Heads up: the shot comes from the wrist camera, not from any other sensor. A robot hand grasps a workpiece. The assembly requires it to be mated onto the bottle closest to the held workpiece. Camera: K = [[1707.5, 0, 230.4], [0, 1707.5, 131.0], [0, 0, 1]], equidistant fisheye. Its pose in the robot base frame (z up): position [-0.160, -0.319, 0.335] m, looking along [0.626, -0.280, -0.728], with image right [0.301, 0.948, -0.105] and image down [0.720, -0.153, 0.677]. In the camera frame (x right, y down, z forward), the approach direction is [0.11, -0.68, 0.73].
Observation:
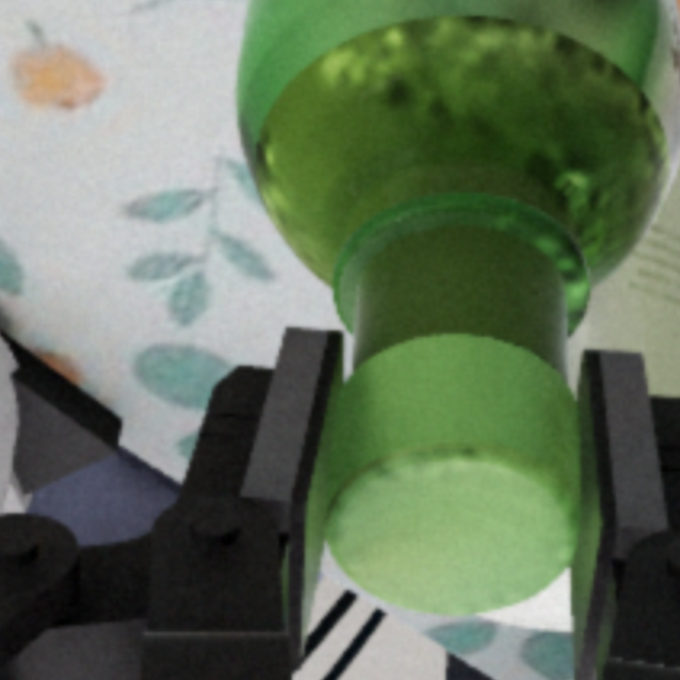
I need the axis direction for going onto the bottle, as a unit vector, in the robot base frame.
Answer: [0.00, 0.00, -1.00]

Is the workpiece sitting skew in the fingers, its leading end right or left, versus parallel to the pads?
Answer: left

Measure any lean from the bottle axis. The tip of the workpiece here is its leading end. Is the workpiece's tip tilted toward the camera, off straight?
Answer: No.

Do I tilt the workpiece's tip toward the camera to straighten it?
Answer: Yes.

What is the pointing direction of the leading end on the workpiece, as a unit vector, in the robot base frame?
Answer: [0.13, -0.03, -0.99]

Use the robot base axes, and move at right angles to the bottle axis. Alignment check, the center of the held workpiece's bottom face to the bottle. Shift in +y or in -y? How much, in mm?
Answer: +y, 0.5 mm

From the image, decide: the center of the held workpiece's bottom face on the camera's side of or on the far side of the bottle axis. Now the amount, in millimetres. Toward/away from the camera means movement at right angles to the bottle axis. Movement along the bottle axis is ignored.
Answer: far side, 0.5 mm
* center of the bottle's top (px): (459, 405)
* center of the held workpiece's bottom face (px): (455, 425)
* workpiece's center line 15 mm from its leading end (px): (453, 520)
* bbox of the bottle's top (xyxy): [349, 334, 569, 469]
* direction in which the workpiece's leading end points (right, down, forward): [0.11, -0.58, 0.81]
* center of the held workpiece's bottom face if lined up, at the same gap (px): (458, 422)
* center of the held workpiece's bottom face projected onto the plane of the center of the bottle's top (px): (456, 407)
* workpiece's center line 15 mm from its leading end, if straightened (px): (452, 530)
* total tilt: 7.5°
